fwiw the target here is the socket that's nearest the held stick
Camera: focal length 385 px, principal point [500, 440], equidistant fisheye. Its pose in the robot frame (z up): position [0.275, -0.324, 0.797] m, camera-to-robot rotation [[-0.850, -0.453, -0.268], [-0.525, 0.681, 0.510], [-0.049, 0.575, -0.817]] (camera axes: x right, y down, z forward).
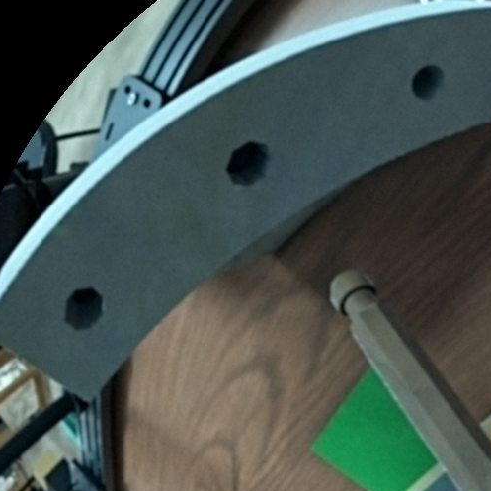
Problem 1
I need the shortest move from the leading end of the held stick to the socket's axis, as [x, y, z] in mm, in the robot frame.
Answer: [1.4, -6.4, 2.2]

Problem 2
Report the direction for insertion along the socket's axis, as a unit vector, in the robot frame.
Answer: [0.83, 0.00, -0.55]

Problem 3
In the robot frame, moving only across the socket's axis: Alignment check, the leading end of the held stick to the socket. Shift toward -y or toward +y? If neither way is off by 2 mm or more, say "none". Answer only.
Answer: -y

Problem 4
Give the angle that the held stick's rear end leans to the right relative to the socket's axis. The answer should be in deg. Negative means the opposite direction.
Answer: -6

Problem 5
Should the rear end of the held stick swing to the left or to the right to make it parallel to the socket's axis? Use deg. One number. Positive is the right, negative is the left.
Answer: 6

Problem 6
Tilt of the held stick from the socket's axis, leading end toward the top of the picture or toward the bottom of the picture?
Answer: up

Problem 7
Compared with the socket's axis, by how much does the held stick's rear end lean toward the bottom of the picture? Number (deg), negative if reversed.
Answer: 6

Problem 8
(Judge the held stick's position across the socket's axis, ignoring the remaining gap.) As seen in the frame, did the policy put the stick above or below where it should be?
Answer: Below

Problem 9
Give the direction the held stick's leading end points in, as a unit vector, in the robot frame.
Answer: [0.83, -0.15, -0.54]
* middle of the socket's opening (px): [249, 164]
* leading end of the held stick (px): [344, 281]
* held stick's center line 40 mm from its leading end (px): [464, 451]
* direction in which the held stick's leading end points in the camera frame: [-0.60, -0.79, 0.14]
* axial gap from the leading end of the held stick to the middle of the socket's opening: 66.2 mm
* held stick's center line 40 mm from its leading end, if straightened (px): [486, 425]
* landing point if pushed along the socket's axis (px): [250, 184]
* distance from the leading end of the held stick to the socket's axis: 6.9 mm
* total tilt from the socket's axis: 9°
